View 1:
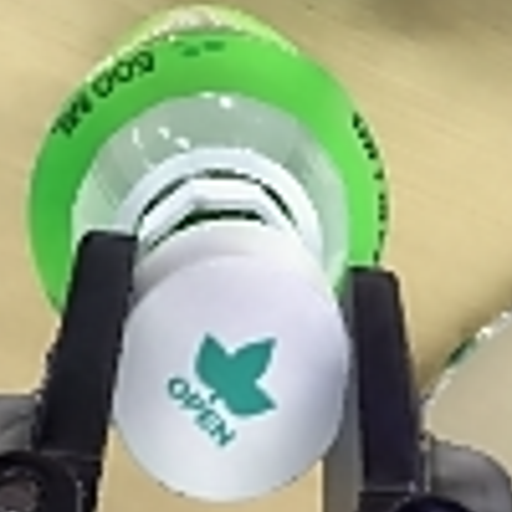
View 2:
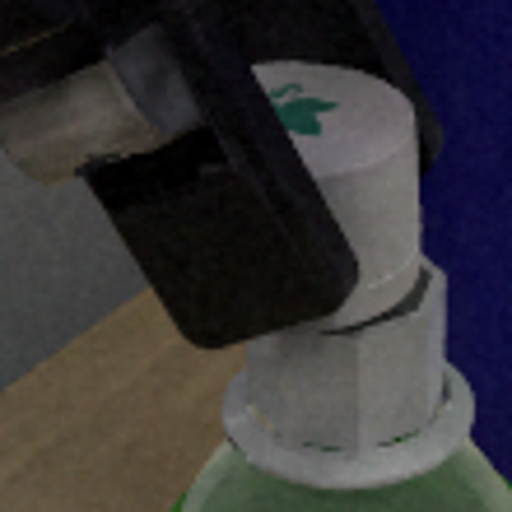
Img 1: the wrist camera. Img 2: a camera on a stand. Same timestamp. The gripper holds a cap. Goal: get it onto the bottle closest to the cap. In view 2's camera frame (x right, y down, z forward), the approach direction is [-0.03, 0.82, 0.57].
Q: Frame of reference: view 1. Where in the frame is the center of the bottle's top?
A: (219,283)
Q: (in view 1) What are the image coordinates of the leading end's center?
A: (227,329)
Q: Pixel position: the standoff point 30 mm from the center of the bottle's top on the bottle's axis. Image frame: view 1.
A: (226,347)
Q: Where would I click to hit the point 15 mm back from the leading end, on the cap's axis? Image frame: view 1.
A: (230,363)
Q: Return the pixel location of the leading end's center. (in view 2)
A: (297,267)
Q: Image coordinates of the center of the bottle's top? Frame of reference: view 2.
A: (344,282)
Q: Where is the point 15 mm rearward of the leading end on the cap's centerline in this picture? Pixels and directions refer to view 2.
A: (291,157)
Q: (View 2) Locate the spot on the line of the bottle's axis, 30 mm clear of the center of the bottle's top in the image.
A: (338,56)
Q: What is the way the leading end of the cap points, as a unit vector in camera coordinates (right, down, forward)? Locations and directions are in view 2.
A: [-0.02, 0.82, 0.57]
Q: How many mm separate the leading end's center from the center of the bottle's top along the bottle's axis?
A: 2.2 mm
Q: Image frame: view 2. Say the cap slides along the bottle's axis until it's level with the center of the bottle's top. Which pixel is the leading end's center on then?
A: (297,283)
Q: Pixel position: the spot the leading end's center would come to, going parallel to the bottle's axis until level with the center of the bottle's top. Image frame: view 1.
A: (227,324)
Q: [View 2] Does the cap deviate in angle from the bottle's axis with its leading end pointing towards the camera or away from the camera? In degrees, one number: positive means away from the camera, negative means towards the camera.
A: 0
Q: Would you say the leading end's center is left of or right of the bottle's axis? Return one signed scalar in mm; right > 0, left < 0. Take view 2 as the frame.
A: -5.7
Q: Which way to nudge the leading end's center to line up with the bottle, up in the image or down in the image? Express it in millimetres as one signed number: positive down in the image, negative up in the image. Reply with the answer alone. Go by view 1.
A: -5.6
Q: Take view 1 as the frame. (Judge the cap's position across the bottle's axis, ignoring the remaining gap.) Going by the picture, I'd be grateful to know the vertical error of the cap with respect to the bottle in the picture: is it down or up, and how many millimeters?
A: Down, 5.6 mm
